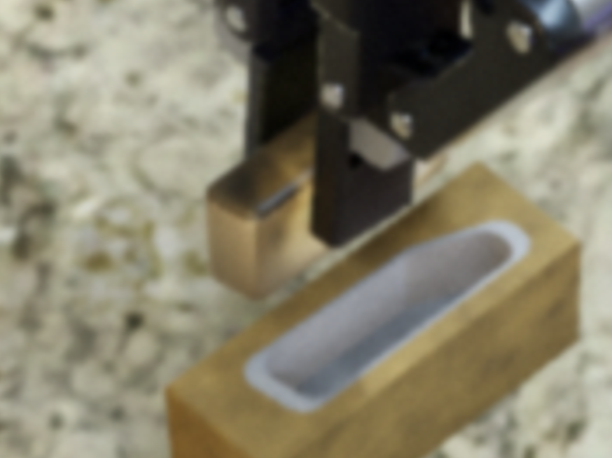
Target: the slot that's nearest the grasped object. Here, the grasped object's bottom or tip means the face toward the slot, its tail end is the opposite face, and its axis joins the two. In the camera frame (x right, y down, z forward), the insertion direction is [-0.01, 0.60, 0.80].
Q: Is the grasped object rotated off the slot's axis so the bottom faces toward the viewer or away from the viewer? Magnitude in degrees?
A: 0.5° away
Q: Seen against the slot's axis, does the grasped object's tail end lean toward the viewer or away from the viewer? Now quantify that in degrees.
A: 0.5° toward
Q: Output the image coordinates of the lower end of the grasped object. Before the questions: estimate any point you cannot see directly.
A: (329, 219)
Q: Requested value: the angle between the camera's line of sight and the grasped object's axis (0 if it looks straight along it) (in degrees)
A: 39.3
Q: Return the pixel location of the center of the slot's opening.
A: (388, 306)
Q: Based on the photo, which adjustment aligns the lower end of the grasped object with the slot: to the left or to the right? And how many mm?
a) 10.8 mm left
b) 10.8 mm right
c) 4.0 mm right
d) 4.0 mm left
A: b
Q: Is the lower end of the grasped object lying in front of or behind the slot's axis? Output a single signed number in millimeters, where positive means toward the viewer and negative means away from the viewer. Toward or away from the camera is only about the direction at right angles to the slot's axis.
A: -20.8
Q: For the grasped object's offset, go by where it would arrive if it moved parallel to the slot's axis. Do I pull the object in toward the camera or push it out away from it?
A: Pull it in toward the camera, 20.8 mm.
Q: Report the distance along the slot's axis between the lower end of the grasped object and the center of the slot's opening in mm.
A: 1.9 mm
